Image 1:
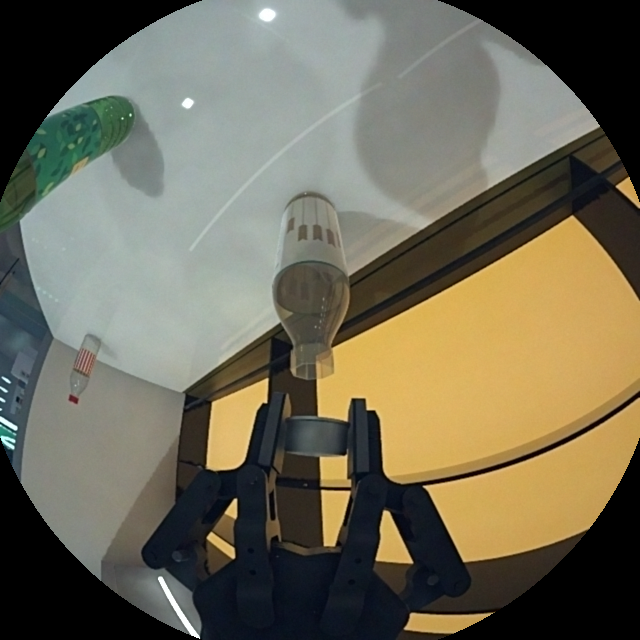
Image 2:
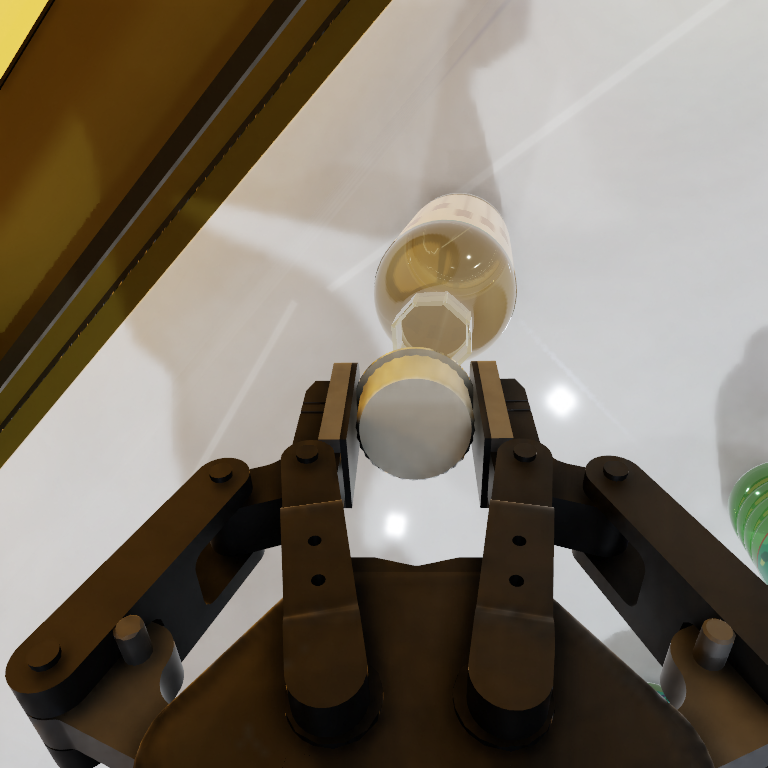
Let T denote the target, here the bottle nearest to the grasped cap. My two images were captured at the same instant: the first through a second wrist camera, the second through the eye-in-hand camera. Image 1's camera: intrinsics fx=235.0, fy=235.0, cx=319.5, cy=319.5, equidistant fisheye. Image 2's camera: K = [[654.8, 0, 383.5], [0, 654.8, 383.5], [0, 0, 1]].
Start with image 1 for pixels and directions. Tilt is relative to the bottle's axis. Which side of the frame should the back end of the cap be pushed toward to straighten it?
Right
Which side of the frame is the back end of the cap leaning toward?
Left
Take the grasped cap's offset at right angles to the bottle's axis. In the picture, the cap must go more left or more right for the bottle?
More left
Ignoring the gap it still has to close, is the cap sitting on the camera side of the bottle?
Yes
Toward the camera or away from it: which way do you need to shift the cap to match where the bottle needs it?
Away
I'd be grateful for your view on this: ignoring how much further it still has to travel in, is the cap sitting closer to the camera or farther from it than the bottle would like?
closer
